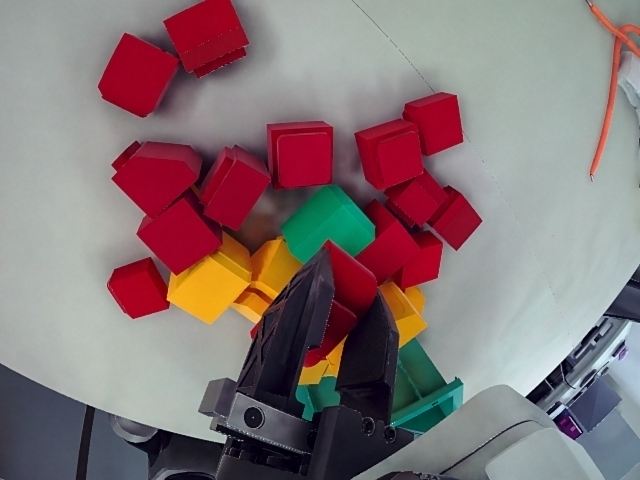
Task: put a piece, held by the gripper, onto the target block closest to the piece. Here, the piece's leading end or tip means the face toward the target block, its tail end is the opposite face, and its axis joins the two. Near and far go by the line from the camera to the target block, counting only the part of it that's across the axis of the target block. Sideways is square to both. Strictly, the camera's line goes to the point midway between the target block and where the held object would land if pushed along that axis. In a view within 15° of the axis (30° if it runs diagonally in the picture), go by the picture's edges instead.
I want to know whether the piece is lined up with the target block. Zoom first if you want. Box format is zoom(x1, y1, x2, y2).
zoom(150, 190, 420, 460)
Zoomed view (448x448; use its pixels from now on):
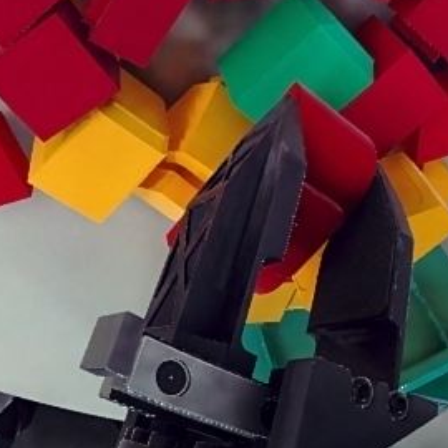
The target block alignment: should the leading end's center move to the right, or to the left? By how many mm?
right, 25.1 mm
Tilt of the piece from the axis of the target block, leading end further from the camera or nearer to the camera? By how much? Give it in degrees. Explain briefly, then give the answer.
If it were straight, the piece would be seen about 44° from end-on
It's seen about 31° from end-on
Its tail end leans 44 - 31 = 13° nearer to the camera, so its leading end points further from the camera
Final answer: further, 13°
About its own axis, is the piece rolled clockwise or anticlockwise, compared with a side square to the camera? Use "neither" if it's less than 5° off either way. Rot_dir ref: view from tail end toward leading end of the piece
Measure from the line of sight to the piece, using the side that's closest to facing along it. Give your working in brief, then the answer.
Across its leading end, its midline runs from (205, 257) to (334, 110)
Square to the camera, that would run from (172, 224) to (361, 149)
So it's rolled about 31° anticlockwise
Final answer: anticlockwise
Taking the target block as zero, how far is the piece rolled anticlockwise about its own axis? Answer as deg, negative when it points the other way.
+6
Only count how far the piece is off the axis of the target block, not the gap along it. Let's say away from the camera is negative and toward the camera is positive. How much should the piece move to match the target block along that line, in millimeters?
+10.4 mm
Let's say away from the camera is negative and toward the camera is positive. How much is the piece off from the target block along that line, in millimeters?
-10.4 mm
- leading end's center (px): (267, 188)
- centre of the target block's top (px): (307, 90)
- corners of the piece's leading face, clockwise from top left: (295, 80), (369, 137), (243, 277), (165, 235)
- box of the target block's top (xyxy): [232, 21, 376, 151]
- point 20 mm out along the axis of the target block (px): (327, 124)
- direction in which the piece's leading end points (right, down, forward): [-0.22, -0.31, 0.93]
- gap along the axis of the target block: 22.3 mm
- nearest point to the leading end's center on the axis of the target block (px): (330, 128)
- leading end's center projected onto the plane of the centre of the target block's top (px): (250, 145)
